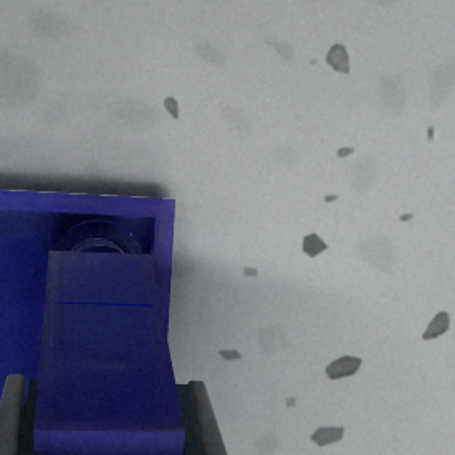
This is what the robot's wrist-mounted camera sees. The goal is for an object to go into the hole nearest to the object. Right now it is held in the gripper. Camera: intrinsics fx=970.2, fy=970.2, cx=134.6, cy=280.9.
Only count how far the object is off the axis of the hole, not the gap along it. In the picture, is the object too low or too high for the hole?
It's too high in the picture.
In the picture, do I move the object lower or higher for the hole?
Move it lower in the picture.
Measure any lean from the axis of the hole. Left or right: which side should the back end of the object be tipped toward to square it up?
Left
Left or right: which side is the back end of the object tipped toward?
Right
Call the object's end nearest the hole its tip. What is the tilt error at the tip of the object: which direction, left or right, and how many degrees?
Left, 2°
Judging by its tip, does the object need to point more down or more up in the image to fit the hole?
down
